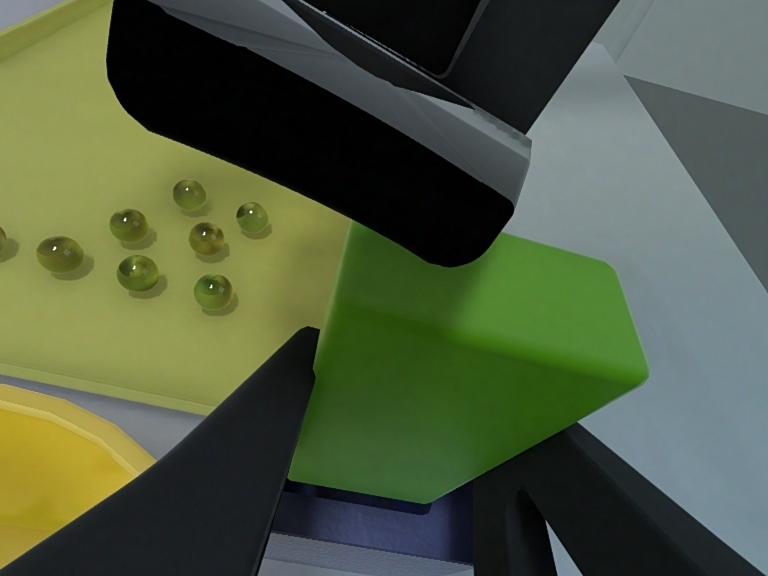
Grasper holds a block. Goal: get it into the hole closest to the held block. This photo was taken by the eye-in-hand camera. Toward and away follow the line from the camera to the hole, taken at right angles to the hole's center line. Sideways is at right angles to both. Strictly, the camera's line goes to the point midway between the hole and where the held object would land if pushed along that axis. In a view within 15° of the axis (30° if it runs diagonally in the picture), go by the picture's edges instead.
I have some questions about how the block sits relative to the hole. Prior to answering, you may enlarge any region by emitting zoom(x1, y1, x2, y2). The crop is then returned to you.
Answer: zoom(120, 106, 590, 576)
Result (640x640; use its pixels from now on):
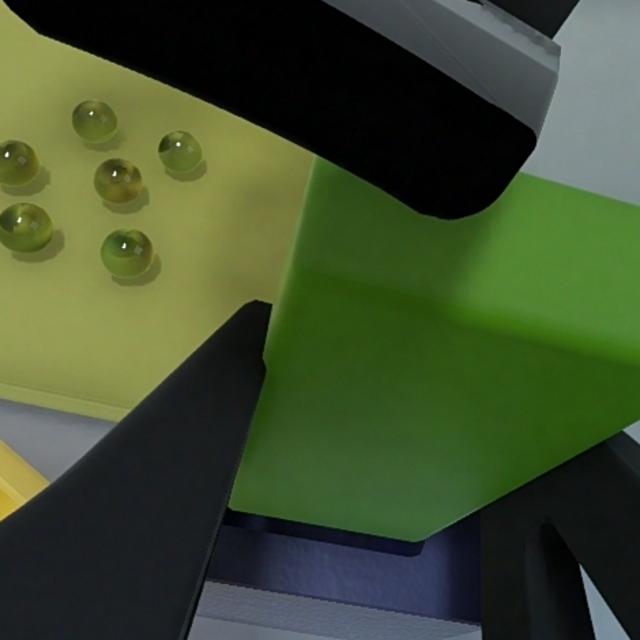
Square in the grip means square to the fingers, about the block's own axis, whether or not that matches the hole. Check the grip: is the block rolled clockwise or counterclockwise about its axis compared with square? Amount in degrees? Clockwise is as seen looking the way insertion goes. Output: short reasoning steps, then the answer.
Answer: Across its bottom, its midline runs from (232, 455) to (423, 491)
Square in the fingers, that would run from (233, 454) to (422, 493)
So it's rolled about 1° counterclockwise
Answer: Counterclockwise, 1 degree
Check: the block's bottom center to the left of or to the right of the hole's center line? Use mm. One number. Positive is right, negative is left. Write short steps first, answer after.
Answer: Bottom at (330, 474), hole at (327, 481)
Gap along the axis ≈ 3.4 mm
Pushed straight in, it lands at (326, 481)
Its miss has a component of 1.0 px left
Scale that way ≈ 6.66 px/mm
Offset = 1.0 / 6.66 = 0.2 mm
Answer: -0.2
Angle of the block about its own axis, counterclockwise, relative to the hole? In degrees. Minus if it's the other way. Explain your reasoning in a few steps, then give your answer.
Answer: Across its bottom, its midline runs from (232, 455) to (423, 491)
Matched to the hole, that would run from (233, 454) to (422, 493)
So it's rolled about 1° counterclockwise
Answer: +1
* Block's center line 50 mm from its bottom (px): (470, 295)
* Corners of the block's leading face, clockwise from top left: (244, 407), (424, 443), (421, 545), (219, 509)
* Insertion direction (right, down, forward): [-0.21, 0.61, 0.76]
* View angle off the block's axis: 20 degrees
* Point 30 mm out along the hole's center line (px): (372, 401)
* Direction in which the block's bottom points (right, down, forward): [-0.26, 0.59, 0.76]
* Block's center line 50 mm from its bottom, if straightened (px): (438, 281)
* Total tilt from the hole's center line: 3 degrees
